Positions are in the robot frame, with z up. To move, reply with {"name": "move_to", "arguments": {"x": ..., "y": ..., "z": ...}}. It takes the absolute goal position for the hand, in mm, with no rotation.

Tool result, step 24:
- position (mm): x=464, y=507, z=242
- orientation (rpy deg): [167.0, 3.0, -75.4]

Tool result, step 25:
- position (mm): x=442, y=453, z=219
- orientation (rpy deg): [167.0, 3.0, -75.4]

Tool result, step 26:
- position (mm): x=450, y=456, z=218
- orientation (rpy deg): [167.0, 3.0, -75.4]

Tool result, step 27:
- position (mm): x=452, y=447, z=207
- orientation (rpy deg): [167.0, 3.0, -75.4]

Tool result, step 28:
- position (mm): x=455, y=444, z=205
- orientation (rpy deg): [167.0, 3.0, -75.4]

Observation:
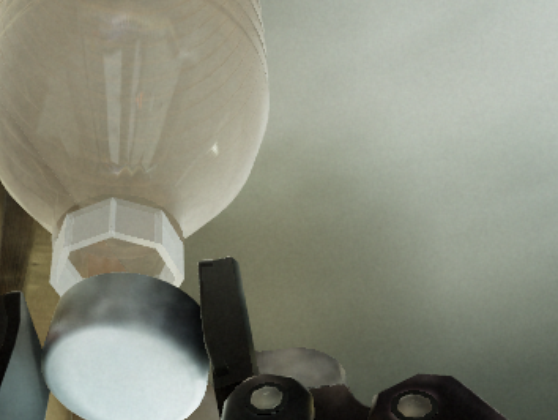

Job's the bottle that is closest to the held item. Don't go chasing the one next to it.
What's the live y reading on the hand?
444 mm
